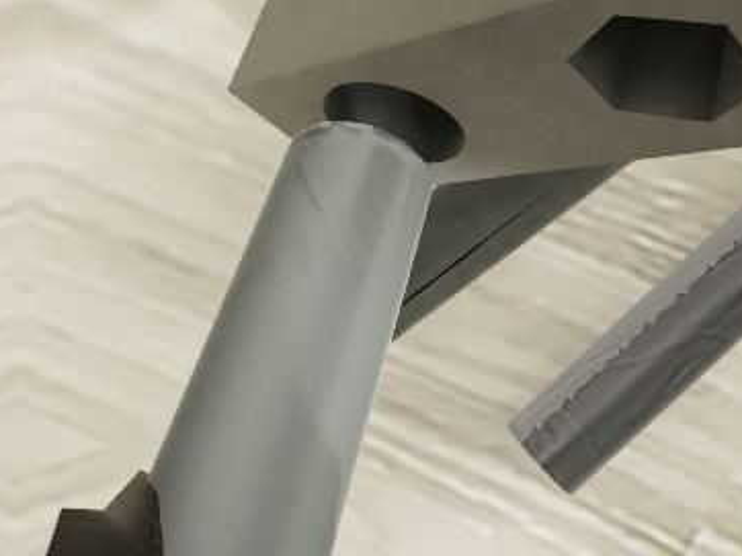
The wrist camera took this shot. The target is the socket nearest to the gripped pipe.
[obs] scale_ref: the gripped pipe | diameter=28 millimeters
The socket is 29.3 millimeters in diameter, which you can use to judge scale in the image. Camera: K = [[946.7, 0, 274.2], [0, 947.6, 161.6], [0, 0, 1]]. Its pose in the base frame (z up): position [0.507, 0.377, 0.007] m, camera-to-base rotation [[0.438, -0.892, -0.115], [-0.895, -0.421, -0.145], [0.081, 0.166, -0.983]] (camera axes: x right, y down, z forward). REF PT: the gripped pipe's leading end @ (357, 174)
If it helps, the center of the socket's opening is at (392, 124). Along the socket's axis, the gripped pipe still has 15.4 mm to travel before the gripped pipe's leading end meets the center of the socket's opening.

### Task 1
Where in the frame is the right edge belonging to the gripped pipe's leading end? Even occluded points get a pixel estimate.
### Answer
(429, 198)

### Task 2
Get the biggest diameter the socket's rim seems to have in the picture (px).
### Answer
148

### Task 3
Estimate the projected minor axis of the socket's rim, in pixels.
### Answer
69

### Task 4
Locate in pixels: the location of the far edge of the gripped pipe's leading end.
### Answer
(343, 217)

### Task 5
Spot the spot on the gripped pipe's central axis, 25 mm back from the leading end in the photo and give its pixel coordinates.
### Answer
(320, 280)

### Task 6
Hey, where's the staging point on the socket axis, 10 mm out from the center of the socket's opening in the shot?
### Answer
(378, 168)

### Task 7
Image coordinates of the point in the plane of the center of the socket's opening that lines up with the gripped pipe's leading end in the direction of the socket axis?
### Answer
(382, 105)

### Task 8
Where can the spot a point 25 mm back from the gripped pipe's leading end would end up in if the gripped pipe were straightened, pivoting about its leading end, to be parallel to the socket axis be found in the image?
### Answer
(315, 296)

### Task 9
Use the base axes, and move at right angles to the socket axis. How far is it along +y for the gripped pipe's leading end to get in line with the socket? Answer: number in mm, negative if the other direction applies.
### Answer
-4.7

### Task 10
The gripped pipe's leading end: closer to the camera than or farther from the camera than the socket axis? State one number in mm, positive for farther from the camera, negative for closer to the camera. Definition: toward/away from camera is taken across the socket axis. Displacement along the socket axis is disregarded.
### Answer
-6.1

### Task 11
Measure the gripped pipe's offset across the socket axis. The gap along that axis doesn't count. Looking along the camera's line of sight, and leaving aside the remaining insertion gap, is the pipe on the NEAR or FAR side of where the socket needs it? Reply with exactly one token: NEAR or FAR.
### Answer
NEAR

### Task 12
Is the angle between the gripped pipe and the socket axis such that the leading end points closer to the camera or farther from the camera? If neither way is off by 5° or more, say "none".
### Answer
farther

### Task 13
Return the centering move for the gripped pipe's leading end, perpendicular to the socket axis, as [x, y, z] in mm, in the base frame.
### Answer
[-2.6, -4.7, -4.4]

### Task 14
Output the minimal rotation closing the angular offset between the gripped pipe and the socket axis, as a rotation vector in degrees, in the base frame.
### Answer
[2, -15, 3]

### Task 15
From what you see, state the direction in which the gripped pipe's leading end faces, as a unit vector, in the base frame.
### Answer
[0.70, -0.07, -0.71]
